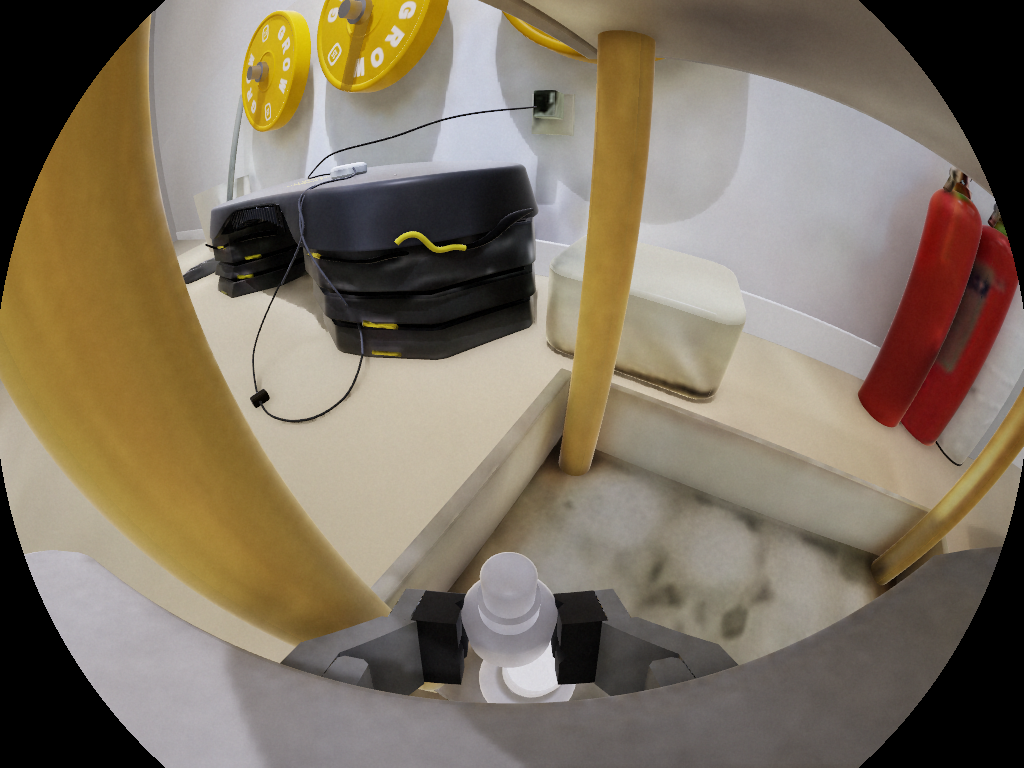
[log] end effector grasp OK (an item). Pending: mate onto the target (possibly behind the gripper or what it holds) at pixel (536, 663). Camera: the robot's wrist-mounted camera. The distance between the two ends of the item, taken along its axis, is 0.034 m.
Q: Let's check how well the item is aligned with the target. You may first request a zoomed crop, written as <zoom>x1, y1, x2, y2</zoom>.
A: <zoom>390, 520, 610, 740</zoom>
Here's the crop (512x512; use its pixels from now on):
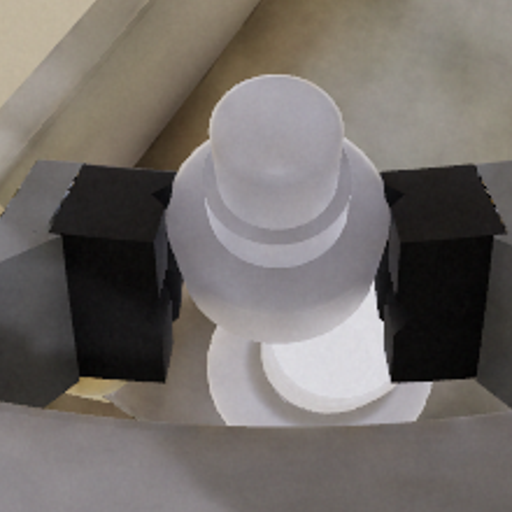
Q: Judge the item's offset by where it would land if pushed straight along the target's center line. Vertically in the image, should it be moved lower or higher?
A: Lower
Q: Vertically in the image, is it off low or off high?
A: High
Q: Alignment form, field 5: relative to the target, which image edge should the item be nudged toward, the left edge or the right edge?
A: Right edge
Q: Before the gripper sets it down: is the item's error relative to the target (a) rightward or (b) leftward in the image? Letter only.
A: b
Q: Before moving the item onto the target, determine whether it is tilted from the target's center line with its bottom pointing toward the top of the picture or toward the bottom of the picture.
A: down
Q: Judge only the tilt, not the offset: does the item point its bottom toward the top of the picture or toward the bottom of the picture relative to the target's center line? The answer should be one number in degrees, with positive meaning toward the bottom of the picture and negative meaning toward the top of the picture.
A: 6
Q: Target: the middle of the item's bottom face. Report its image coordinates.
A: (278, 254)
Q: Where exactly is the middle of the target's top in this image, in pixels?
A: (341, 335)
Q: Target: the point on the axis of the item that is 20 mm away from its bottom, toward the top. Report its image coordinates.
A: (277, 190)
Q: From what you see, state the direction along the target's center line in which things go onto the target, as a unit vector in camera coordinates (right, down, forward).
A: [-0.01, 0.78, 0.63]
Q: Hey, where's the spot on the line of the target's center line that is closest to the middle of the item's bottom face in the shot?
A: (343, 332)
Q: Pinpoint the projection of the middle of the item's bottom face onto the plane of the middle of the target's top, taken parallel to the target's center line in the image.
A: (278, 258)
